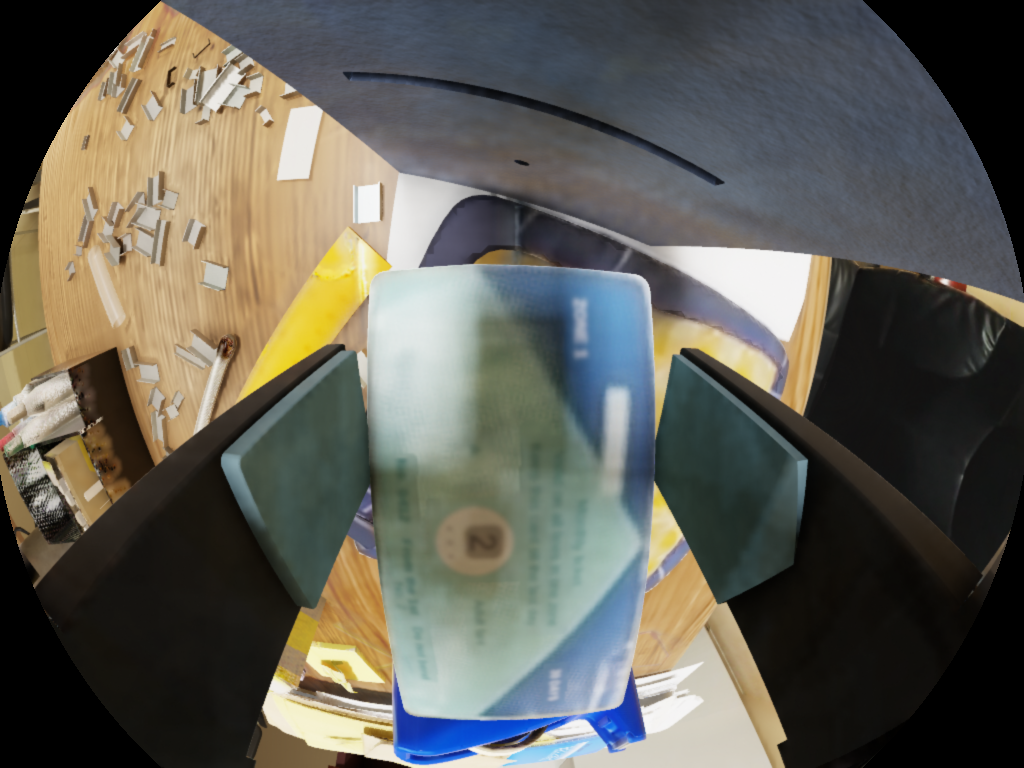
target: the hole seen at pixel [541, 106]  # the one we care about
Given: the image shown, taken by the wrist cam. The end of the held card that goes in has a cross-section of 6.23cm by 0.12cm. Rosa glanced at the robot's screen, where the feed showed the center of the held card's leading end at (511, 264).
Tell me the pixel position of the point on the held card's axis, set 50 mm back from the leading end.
(512, 500)
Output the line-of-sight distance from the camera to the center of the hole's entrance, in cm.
6.0 cm
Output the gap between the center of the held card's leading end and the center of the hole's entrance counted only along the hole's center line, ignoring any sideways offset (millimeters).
26.0 mm
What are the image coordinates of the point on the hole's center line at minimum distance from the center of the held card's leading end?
(494, 261)
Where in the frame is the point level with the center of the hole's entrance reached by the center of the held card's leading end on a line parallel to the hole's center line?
(545, 153)
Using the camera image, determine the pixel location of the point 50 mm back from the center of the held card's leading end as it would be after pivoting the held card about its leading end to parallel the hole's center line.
(458, 461)
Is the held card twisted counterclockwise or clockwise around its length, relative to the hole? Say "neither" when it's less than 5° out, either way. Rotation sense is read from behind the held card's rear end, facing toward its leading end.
neither
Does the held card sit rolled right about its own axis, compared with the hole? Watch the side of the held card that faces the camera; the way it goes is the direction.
no
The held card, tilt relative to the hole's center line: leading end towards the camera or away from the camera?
away
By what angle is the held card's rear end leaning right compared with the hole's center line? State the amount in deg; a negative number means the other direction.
+15
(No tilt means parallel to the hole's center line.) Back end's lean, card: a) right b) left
a
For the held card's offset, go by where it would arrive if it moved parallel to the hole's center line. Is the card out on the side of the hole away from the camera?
Yes
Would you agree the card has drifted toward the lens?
No
